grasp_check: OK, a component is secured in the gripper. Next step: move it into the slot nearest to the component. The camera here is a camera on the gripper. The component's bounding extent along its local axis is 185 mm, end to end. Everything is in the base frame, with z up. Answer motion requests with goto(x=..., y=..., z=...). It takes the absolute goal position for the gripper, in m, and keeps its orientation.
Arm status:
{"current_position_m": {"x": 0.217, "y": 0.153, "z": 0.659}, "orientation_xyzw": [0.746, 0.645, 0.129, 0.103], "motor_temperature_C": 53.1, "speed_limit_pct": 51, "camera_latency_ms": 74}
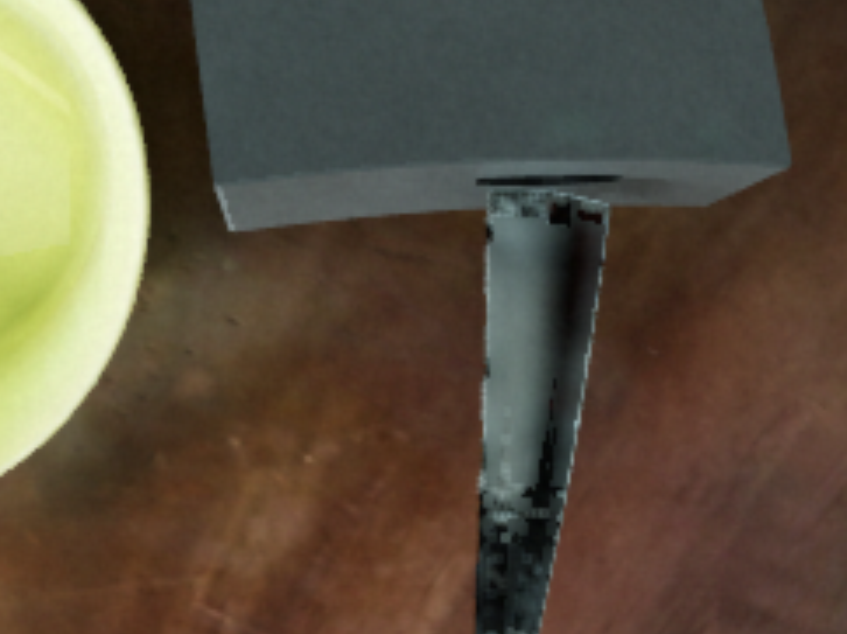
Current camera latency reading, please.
74 ms
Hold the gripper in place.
goto(x=0.217, y=0.153, z=0.659)
